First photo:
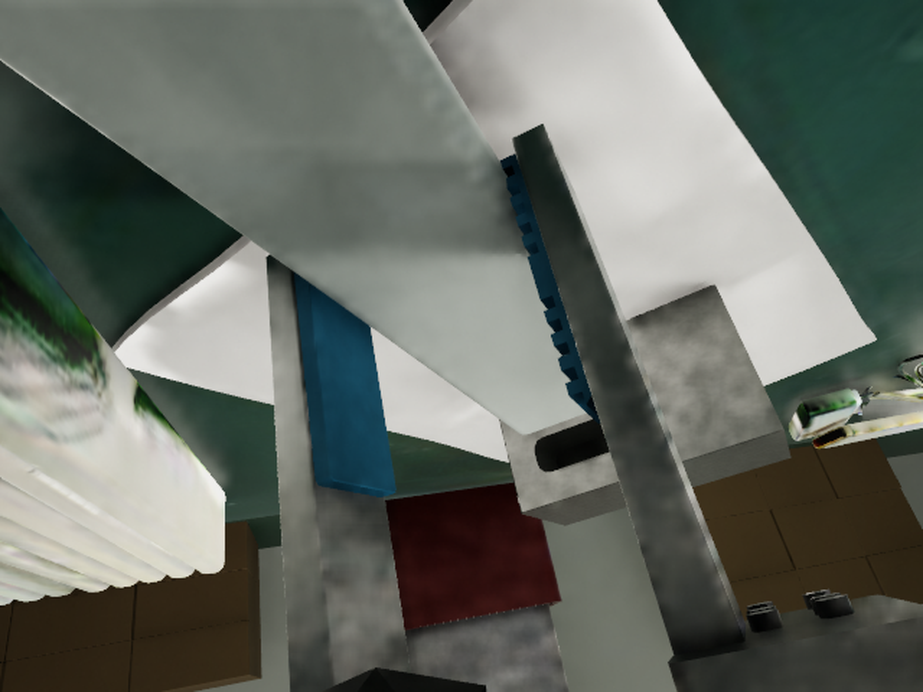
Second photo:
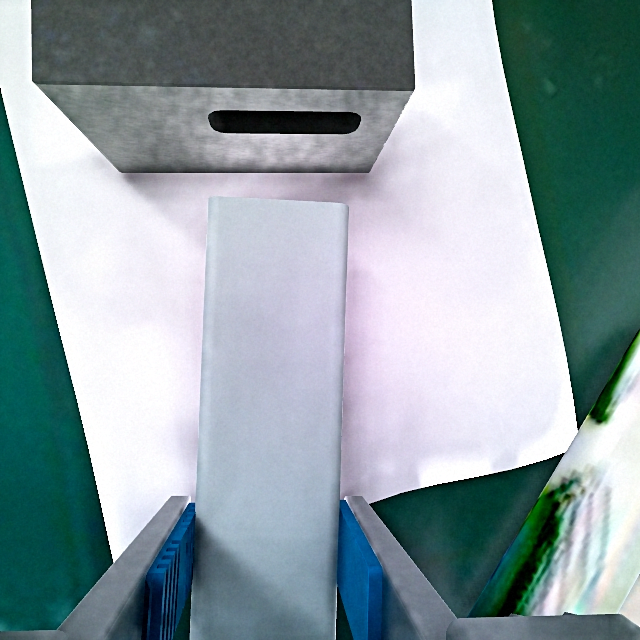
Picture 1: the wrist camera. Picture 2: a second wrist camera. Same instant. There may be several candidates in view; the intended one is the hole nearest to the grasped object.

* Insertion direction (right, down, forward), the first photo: [0.48, 0.33, 0.81]
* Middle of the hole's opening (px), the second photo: (285, 123)
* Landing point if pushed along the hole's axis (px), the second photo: (277, 136)
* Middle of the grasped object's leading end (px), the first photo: (569, 400)
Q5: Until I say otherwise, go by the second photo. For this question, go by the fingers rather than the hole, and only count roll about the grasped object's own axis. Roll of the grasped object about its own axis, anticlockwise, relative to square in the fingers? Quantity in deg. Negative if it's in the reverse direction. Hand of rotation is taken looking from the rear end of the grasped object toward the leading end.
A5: 2
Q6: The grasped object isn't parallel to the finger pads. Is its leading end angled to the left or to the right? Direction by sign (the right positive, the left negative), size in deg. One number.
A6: 0
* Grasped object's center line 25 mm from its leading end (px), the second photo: (276, 289)
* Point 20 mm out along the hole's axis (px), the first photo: (570, 426)
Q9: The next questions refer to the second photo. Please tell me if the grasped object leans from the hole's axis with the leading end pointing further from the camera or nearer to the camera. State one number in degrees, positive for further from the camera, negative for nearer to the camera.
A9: -1
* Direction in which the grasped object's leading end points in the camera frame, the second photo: [0.03, -1.00, 0.03]
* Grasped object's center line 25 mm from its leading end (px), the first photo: (545, 375)
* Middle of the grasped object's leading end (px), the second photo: (279, 205)
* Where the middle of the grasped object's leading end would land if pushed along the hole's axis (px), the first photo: (589, 415)
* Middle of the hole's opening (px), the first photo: (589, 439)
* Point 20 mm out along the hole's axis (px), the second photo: (288, 193)
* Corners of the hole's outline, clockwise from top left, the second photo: (205, 109), (364, 112), (355, 134), (212, 133)
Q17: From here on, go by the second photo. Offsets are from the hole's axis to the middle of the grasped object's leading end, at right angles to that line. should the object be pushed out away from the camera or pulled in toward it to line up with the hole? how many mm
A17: pulled in toward the camera, 8.0 mm
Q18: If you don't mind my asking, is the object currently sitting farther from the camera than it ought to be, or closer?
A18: farther
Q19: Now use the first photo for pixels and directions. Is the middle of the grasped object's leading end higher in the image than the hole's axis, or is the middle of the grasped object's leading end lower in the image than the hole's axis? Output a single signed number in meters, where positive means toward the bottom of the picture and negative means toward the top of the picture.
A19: -0.0083
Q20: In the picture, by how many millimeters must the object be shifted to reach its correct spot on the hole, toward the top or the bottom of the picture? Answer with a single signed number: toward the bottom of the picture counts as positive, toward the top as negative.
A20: +8.3 mm
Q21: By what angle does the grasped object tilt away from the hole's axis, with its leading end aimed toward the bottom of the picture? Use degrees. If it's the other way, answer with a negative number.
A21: 2
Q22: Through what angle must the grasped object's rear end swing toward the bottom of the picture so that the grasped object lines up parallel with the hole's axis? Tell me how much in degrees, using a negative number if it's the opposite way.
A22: 2
